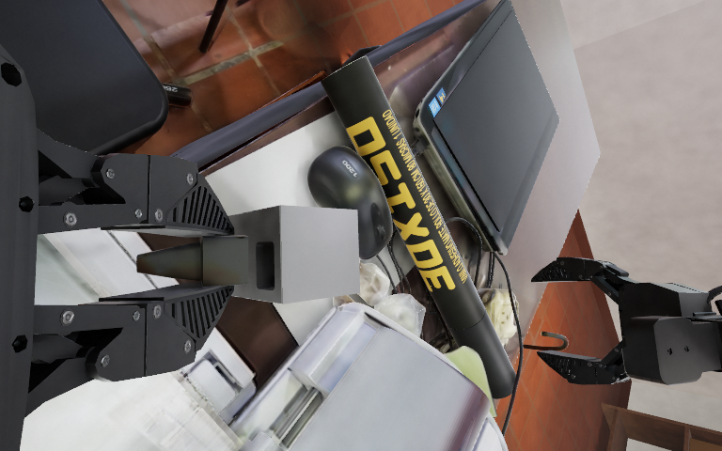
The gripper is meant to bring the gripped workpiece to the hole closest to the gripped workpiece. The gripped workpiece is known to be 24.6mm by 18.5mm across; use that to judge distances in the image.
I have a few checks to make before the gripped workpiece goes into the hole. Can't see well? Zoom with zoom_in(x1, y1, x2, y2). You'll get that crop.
zoom_in(100, 180, 340, 420)
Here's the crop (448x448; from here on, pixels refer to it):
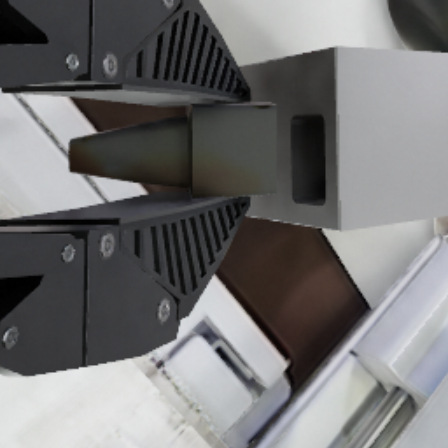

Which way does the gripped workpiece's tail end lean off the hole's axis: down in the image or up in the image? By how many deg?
0°

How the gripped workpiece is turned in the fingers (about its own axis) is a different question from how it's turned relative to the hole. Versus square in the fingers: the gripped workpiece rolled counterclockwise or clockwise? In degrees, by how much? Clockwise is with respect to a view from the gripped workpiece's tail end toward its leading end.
Clockwise, 5°

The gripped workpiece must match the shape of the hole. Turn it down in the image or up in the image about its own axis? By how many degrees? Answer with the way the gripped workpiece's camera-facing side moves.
Up, 5°

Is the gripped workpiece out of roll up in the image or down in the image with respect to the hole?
Down

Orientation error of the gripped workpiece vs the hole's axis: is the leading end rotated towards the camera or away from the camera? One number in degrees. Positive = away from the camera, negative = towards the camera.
-19

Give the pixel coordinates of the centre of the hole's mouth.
(307, 159)

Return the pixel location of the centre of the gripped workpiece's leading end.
(272, 147)

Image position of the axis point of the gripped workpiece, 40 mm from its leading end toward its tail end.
(111, 153)

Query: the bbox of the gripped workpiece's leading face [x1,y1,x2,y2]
[268, 101, 277, 196]

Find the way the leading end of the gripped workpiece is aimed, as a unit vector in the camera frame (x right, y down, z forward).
[0.91, -0.01, 0.40]

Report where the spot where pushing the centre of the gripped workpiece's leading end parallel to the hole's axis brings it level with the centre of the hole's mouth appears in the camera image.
(307, 145)

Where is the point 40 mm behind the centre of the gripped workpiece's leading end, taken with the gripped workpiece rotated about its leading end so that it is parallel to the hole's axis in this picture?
(117, 154)

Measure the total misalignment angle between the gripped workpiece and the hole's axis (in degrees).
19°
